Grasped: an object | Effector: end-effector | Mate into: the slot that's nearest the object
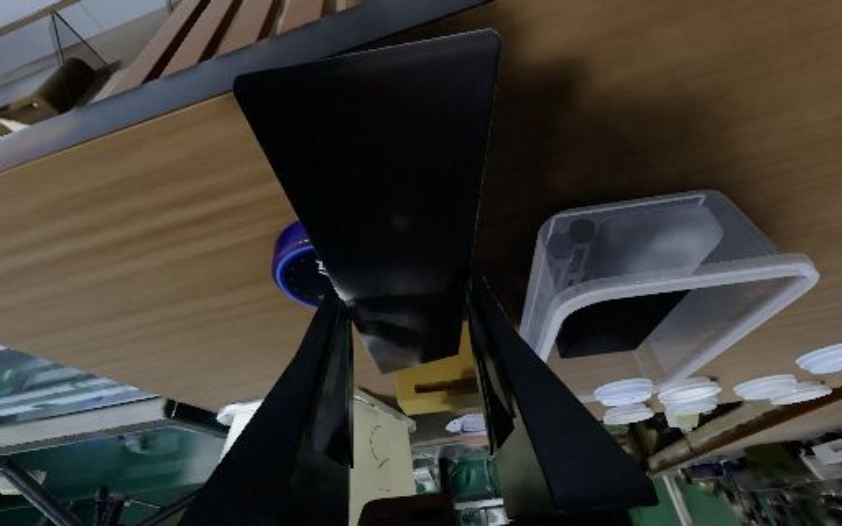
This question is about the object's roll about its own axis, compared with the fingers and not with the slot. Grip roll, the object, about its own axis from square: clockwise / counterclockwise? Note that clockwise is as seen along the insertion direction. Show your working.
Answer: Across its leading end, its midline runs from x=379, y=372 to x=458, y=351
Square in the fingers, that would run from x=378, y=365 to x=459, y=357
So it's rolled about 10° counterclockwise
Final answer: counterclockwise
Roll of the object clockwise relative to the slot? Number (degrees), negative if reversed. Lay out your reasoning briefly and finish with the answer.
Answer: Across its leading end, its midline runs from x=379, y=372 to x=458, y=351
Matched to the slot, that would run from x=378, y=365 to x=459, y=357
So it's rolled about 10° counterclockwise
Final answer: -10
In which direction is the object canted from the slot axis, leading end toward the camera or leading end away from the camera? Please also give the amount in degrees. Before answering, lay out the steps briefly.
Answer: If it were straight, the object would be seen about 22° from end-on
It's seen about 17° from end-on
Its tail end leans 22 - 17 = 5° toward the camera, so its leading end points away from the camera
Final answer: away, 5°
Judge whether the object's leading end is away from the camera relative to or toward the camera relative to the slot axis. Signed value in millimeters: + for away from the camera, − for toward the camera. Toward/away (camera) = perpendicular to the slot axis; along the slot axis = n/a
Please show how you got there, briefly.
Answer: Leading end at x=419, y=361, slot at x=452, y=384
Gap along the axis ≈ 26.1 mm
Pushed straight in, it lands at x=425, y=376
Its miss has a component of 16.9 px away from the camera
Scale that way ≈ 1.57 px/mm
Offset = 16.9 / 1.57 = 10.8 mm
Final answer: 10.8
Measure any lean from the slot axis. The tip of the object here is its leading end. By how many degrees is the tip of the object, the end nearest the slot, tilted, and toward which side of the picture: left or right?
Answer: 4° to the left
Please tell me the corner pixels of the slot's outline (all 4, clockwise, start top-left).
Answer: x=414, y=384, x=490, y=375, x=492, y=384, x=415, y=394
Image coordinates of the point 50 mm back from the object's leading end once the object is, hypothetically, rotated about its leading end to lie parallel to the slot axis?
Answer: x=404, y=323
